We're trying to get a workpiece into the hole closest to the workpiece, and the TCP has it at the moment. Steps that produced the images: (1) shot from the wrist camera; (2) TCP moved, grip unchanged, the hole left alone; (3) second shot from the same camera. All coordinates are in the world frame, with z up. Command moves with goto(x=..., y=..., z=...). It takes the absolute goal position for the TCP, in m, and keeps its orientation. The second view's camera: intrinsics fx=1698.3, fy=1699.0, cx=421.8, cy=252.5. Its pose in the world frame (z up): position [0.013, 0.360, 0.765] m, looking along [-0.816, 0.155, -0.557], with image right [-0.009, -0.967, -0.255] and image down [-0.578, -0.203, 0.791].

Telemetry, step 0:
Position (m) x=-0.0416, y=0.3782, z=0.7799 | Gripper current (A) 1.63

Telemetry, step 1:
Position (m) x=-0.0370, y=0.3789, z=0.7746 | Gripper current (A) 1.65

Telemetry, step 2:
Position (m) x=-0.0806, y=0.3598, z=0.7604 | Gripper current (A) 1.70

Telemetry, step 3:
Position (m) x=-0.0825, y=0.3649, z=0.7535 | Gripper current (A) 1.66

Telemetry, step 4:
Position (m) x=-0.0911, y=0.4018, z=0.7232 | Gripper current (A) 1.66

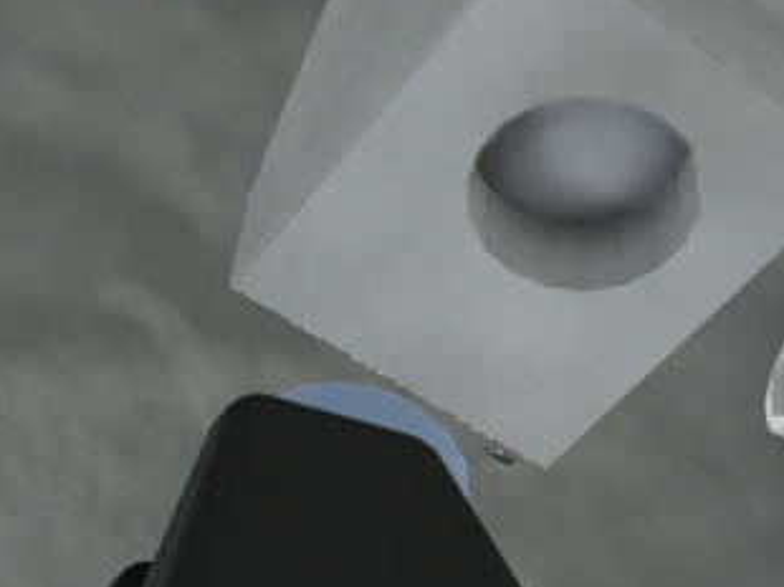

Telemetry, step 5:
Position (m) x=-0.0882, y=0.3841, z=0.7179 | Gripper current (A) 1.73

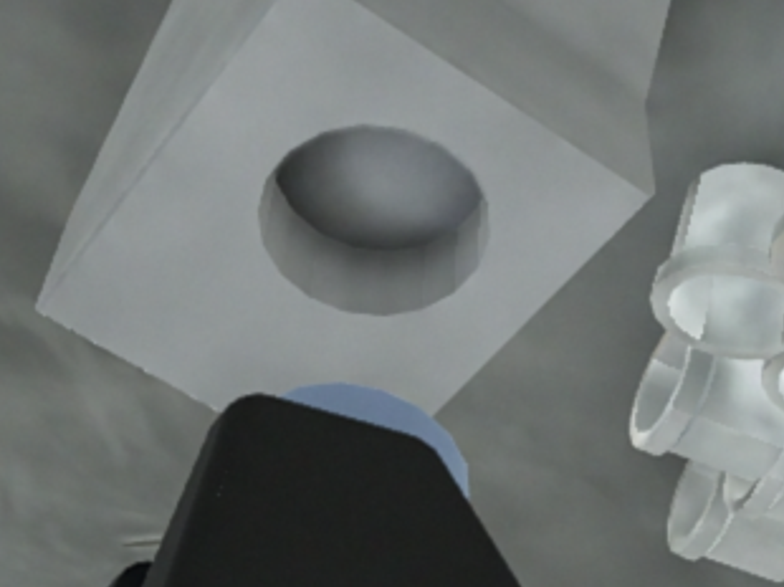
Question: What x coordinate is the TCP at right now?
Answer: -0.0882

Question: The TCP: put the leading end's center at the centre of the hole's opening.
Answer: goto(x=-0.1029, y=0.3919, z=0.6865)

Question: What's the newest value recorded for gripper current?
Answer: 1.73 A

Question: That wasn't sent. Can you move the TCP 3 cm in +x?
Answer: goto(x=-0.0582, y=0.3841, z=0.7179)

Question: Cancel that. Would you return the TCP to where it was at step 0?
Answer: goto(x=-0.0416, y=0.3782, z=0.7799)
